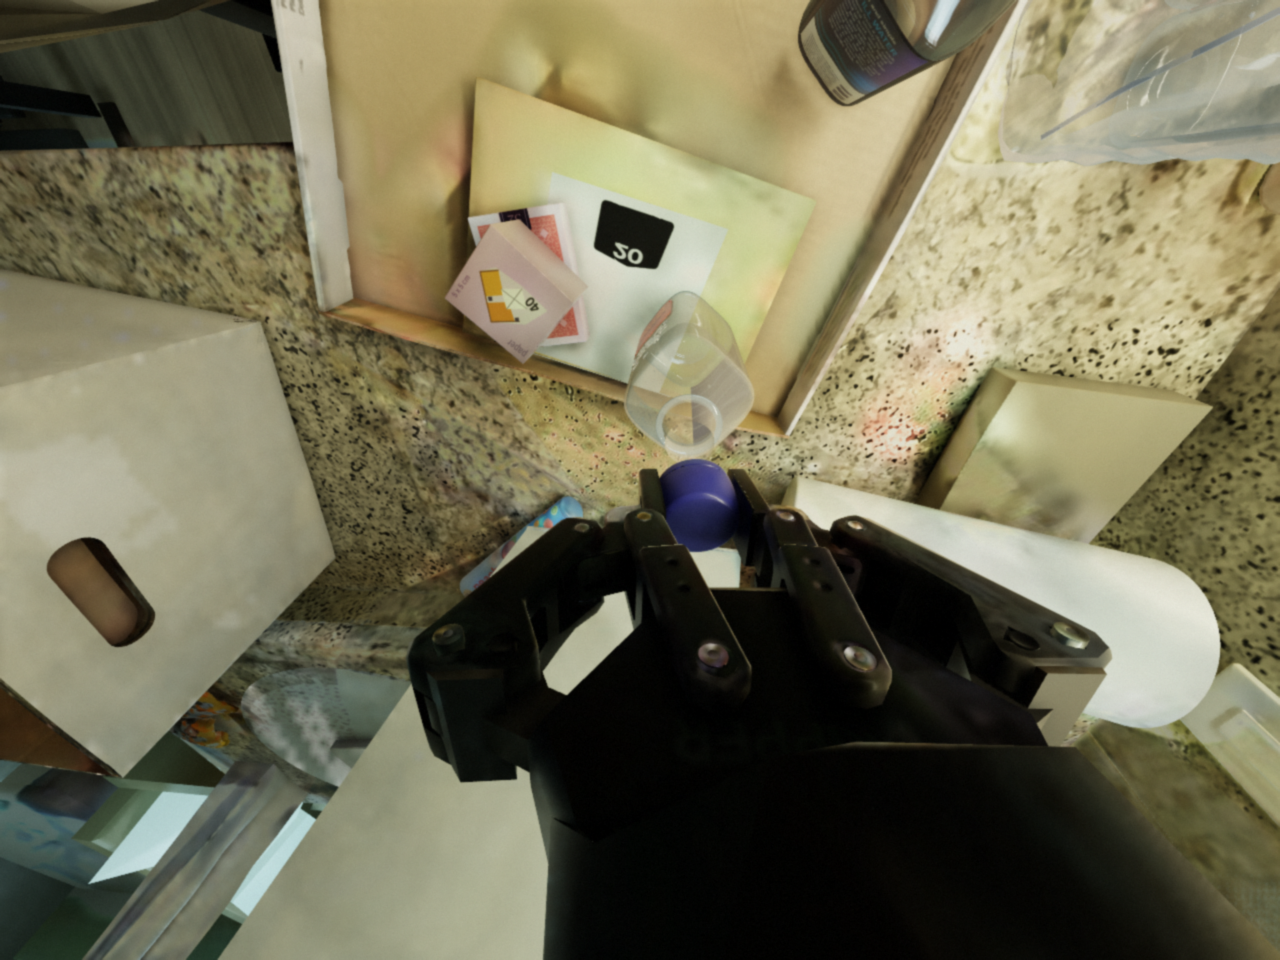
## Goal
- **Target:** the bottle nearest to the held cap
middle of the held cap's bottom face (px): (692, 488)
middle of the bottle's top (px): (689, 444)
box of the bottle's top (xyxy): [664, 421, 714, 465]
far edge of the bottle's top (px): (690, 465)
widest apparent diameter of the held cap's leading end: 75 px
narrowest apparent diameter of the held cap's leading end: 58 px
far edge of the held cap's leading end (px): (693, 515)
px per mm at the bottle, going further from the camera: 1.9
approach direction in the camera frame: [0.08, -0.56, 0.83]
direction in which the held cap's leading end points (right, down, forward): [-0.02, -0.60, 0.80]
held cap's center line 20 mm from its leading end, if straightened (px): (693, 520)
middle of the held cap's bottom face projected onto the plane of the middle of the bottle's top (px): (690, 443)
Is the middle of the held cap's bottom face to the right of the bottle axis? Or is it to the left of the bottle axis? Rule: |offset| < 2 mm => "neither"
neither
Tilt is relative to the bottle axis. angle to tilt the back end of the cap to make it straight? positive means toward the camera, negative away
+4°
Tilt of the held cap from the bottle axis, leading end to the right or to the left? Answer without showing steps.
left
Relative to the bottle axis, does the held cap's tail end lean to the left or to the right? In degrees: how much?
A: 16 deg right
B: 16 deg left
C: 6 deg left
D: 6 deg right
D
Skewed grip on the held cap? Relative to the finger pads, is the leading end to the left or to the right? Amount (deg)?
0 deg
